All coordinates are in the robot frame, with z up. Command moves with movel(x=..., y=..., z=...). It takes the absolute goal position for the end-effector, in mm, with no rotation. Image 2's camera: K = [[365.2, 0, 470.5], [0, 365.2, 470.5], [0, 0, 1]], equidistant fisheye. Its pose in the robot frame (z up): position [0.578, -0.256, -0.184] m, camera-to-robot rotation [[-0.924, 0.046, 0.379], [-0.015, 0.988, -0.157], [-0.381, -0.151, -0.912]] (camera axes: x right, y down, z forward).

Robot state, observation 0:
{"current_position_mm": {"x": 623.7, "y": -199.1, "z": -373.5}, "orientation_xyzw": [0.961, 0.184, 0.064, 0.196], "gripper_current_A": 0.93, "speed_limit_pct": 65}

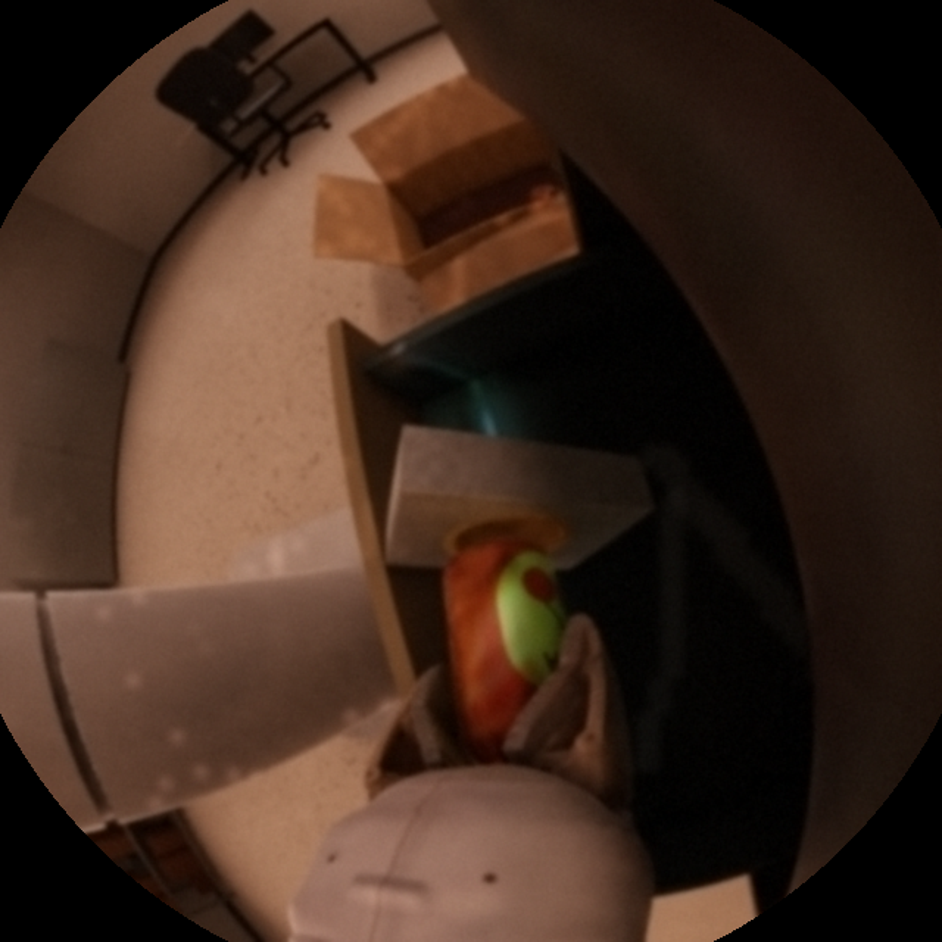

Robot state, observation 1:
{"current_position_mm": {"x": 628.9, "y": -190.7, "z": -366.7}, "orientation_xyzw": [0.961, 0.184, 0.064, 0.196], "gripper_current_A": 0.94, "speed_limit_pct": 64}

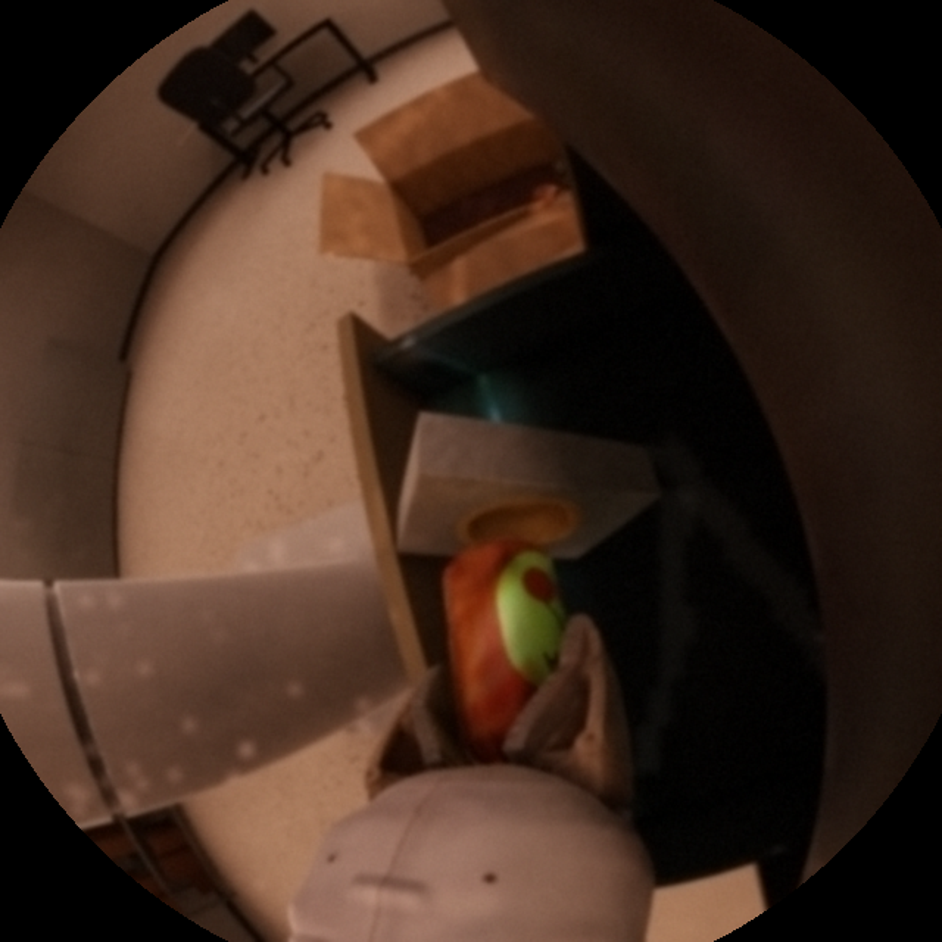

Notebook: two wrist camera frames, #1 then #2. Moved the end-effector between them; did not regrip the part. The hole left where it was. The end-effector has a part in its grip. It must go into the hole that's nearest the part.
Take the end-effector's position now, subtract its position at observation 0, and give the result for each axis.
{"x": 5.2, "y": 8.4, "z": 6.8}
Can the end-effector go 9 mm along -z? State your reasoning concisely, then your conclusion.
Now at {"x": 628.9, "y": -190.7, "z": -366.7}
Move by {"x": 0.0, "y": 0.0, "z": -9.0}
x: 628.9 + 0.0 = 628.9
y: -190.7 + 0.0 = -190.7
z: -366.7 - 9.0 = -375.7
So: movel(x=628.9, y=-190.7, z=-375.7)
